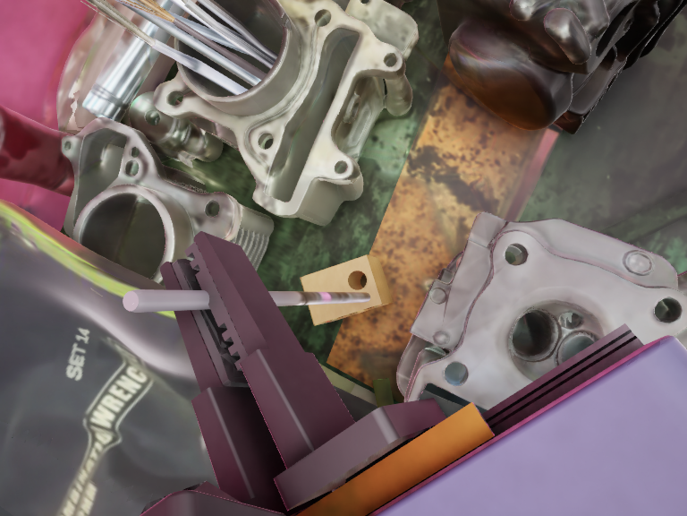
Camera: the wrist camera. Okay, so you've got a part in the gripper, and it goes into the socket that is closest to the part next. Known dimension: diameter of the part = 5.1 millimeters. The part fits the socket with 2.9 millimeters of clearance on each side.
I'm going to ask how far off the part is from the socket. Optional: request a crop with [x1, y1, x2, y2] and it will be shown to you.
[340, 240, 440, 340]
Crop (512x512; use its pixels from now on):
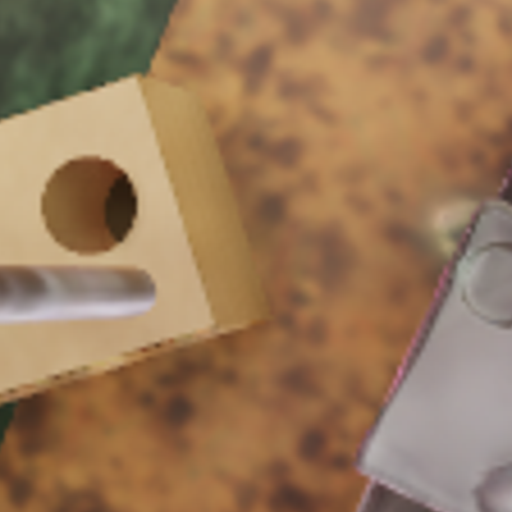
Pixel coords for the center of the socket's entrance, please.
(89, 205)
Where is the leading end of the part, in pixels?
(136, 291)
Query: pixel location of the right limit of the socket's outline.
(137, 205)
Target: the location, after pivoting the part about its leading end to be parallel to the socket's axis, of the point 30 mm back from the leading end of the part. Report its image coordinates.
(68, 296)
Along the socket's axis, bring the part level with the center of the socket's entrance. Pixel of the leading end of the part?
(177, 288)
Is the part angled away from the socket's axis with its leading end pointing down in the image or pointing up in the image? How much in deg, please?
Down, 1°
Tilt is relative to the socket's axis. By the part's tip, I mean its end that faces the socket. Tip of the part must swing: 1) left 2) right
1
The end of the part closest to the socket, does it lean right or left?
It leans right.
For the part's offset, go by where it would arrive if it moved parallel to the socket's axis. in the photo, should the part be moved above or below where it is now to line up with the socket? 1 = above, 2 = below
1
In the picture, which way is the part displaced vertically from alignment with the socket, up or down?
Down
